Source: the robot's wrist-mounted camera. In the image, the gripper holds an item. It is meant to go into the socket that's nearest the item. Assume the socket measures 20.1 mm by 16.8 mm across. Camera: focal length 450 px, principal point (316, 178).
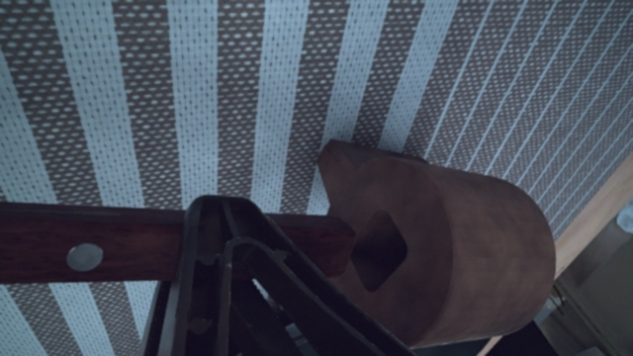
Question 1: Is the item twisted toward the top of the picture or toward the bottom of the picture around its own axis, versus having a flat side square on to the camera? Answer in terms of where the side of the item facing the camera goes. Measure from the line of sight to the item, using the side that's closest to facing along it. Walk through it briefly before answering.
Across its leading end, its midline runs from (334, 269) to (350, 223)
Square to the camera, that would run from (342, 273) to (342, 220)
So it's rolled about 29° toward the bottom of the picture
=> down

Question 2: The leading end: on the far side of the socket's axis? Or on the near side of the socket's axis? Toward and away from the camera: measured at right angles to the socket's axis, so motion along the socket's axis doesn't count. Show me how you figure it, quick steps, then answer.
Leading end at (342, 246), socket at (376, 250)
Gap along the axis ≈ 9.3 mm
Pushed straight in, it lands at (368, 247)
Its miss has a component of 7.8 px to the far side
Scale that way ≈ 2.47 px/mm
Offset = 7.8 / 2.47 = 3.2 mm
=> far side

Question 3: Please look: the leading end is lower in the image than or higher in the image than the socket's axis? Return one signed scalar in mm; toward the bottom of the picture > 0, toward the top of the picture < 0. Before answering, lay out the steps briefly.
Leading end at (342, 246), socket at (376, 250)
Gap along the axis ≈ 9.3 mm
Pushed straight in, it lands at (368, 247)
Its miss has a component of 3.0 px toward the top of the picture
Scale that way ≈ 3.66 px/mm
Offset = 3.0 / 3.66 = 0.8 mm
=> -0.8

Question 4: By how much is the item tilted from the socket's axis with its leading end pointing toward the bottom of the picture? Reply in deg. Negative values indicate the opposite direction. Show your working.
Leading end at (342, 246)
50 mm back along its center line: (151, 243)
If it were straight, that would be at (151, 239)
The difference has a component of 3.9 px toward the bottom of the picture
At about 4.97 px/mm, that's 3.9 / 4.97 = 0.8 mm
Its tail end leans asin(0.8 / 50) = 1° that way, so its leading end points toward the top of the picture
=> -1

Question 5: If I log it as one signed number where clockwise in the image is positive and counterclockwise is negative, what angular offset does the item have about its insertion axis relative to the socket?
-21°

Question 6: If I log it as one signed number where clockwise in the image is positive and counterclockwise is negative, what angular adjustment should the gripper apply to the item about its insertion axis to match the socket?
21°
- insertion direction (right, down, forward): [0.81, 0.11, 0.57]
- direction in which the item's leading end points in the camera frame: [0.81, 0.10, 0.58]
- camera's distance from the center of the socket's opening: 12.6 cm
